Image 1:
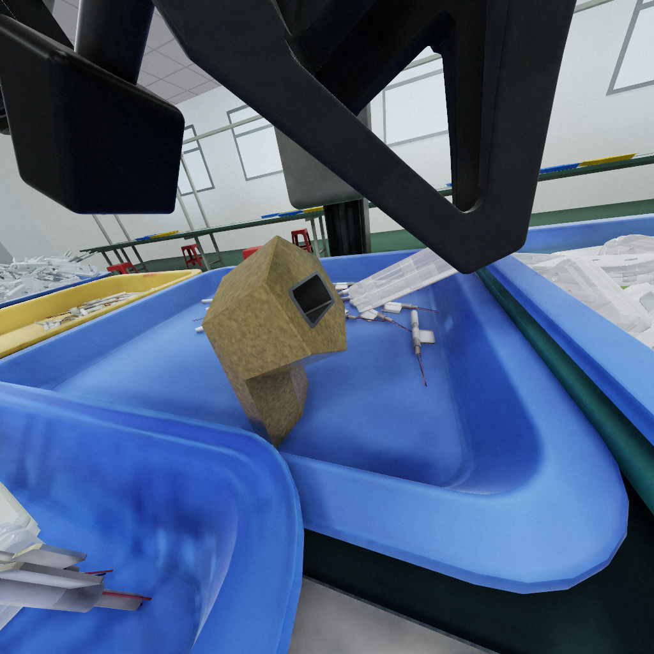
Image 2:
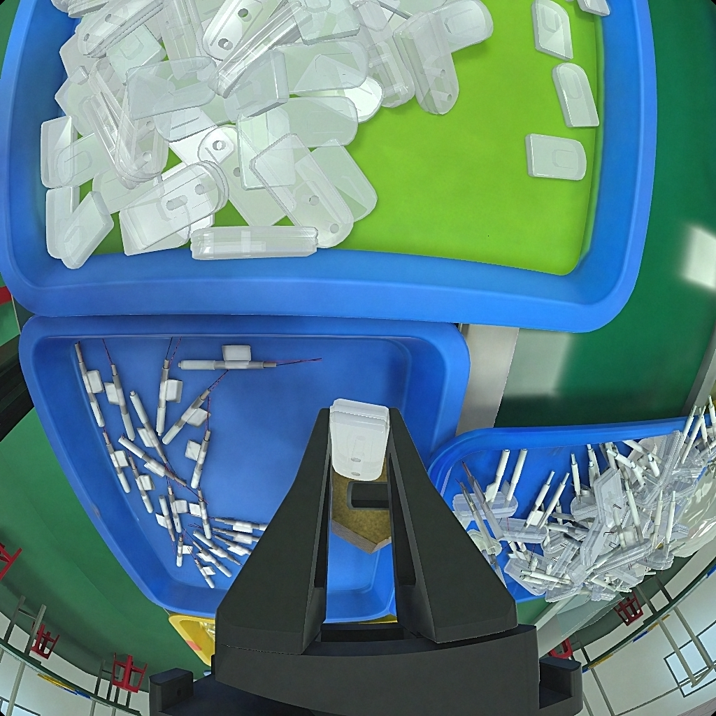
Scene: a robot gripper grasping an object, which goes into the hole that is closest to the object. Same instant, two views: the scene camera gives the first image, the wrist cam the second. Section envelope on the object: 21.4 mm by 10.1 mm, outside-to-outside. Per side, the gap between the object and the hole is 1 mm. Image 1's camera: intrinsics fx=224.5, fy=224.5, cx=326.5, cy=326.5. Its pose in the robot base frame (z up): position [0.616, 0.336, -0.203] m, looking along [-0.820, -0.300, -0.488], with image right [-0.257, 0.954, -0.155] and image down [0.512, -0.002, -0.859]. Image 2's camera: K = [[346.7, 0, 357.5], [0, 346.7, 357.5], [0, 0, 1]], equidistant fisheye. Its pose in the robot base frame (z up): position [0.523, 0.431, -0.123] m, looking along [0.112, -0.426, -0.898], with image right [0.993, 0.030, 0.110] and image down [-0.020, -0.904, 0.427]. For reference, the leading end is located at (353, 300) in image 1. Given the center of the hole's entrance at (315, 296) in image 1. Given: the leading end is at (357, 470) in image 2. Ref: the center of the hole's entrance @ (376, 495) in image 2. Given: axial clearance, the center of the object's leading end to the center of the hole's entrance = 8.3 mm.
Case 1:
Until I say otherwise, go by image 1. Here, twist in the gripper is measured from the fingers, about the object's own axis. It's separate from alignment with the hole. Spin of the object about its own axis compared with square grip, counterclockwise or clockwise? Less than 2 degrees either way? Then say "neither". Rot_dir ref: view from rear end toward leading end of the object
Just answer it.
Clockwise

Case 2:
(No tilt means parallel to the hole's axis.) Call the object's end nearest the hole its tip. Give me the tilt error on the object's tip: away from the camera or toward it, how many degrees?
Toward the camera, 4°

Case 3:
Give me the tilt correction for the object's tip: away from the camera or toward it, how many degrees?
Away from the camera, 4°

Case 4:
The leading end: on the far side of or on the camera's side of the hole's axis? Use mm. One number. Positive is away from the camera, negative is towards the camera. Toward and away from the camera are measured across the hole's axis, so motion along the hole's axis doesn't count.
10.7

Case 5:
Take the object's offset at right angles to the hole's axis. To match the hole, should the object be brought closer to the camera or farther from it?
Closer

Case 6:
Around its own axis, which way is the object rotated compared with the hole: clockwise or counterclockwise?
Clockwise
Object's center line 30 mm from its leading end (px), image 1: (435, 262)
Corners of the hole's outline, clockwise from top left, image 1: (290, 291), (317, 273), (333, 300), (312, 325)
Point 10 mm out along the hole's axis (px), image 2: (379, 488)
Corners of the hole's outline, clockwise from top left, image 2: (351, 483), (400, 483), (402, 508), (351, 507)
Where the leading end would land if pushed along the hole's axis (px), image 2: (356, 476)
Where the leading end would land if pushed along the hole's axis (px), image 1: (335, 309)
